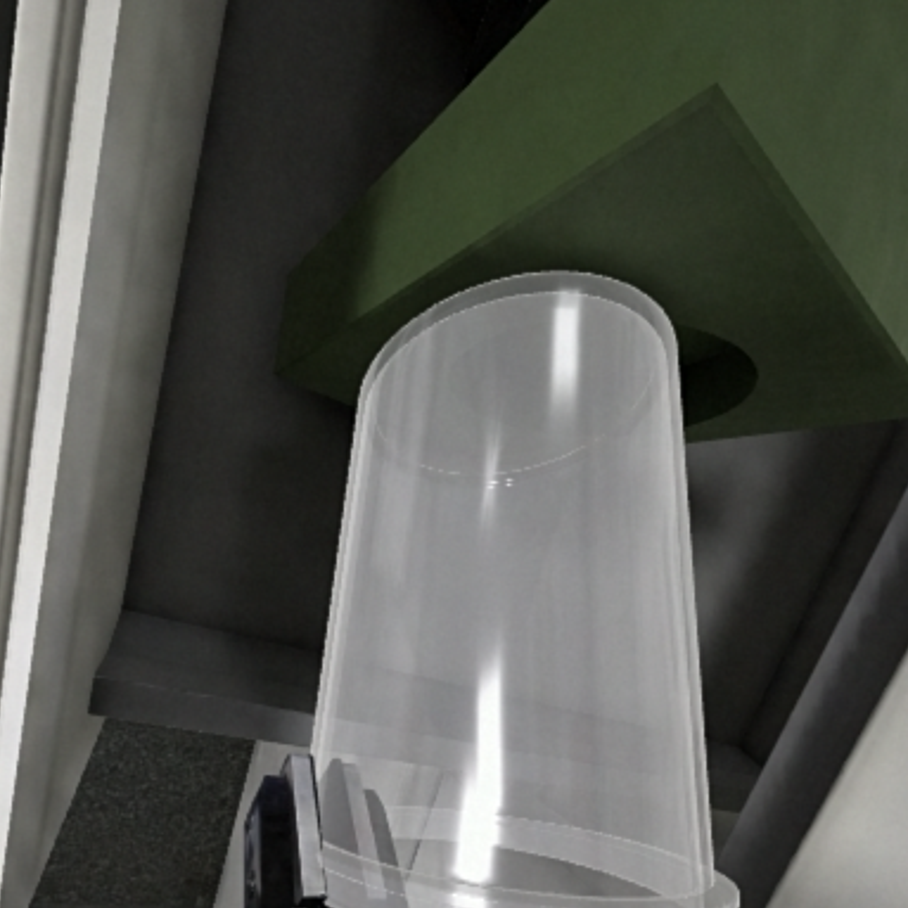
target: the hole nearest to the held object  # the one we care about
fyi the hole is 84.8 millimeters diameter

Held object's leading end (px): [500, 403]
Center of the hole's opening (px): [583, 391]
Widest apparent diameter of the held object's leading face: 325 px
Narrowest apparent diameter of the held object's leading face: 199 px
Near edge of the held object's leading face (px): [507, 272]
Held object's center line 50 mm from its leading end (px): [492, 577]
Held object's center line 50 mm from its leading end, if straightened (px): [455, 583]
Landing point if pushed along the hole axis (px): [515, 343]
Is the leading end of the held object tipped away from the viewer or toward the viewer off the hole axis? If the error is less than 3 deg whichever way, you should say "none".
Away
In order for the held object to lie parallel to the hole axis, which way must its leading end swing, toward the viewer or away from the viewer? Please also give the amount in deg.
Toward, 16.5 deg
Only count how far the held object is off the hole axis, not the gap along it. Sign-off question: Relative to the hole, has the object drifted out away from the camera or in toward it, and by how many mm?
In toward the camera, 28.5 mm
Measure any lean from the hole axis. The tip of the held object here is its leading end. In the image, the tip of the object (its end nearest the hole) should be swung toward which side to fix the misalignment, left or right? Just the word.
right
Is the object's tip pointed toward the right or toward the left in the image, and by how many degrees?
Toward the left, 11.7°
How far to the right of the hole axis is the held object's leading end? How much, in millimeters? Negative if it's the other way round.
-22.0
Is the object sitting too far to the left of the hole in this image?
Yes
